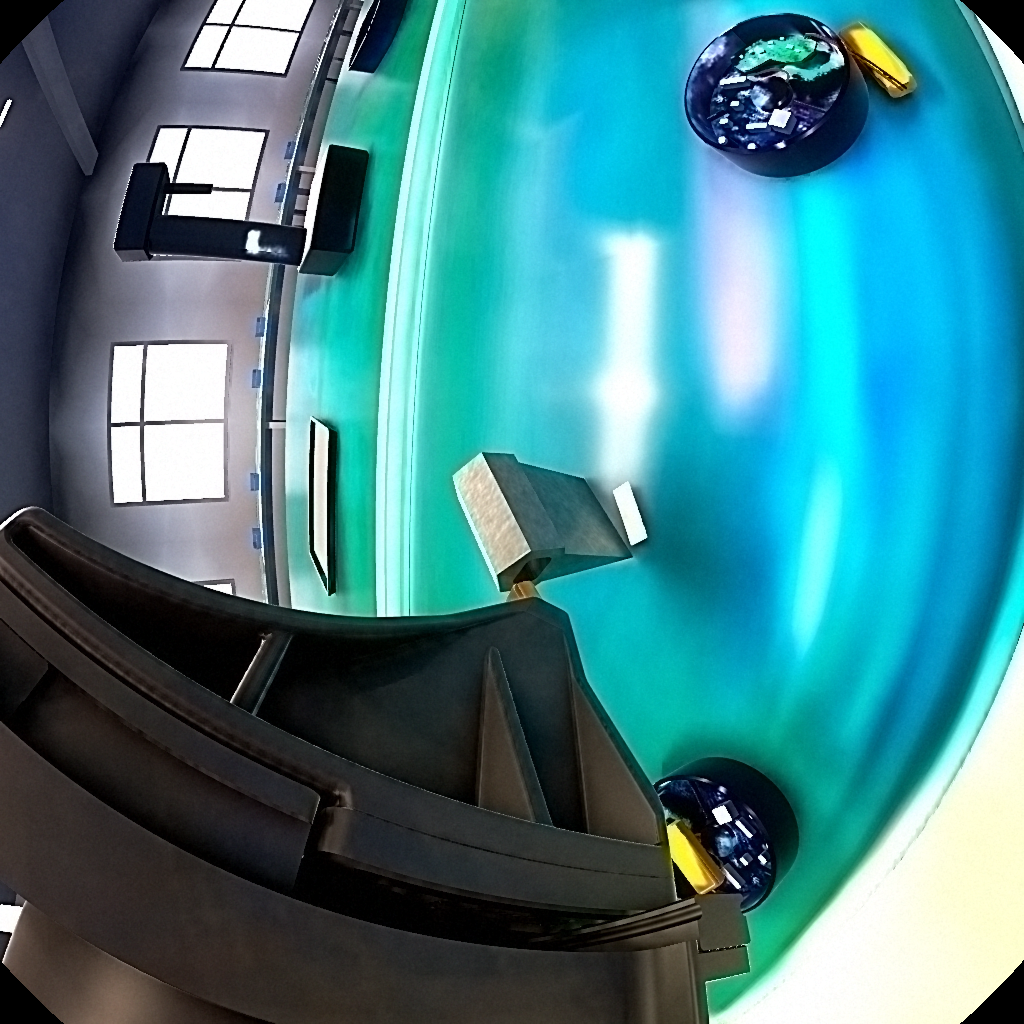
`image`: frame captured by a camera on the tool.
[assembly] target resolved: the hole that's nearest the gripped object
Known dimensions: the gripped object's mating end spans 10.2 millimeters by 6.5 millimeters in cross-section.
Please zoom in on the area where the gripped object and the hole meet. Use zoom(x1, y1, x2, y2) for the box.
zoom(450, 500, 570, 620)
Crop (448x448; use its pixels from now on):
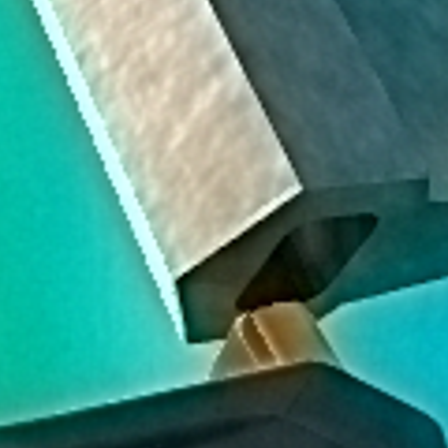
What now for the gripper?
Tilt the gripped object's back end 6° left, pivoting on its leading end. Twist it 5° clockwise, as seen from its back end. Shift the gripped object 6.4 mm right. Then push it straight in.
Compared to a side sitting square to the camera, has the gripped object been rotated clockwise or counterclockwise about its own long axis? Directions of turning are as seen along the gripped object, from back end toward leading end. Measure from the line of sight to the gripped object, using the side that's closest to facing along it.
Clockwise
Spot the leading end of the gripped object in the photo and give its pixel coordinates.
[248, 334]
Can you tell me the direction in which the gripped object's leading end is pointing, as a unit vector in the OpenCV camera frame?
[-0.47, -0.71, 0.53]
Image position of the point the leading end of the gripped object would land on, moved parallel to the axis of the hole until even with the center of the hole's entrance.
[232, 299]
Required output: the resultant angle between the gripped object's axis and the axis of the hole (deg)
6°
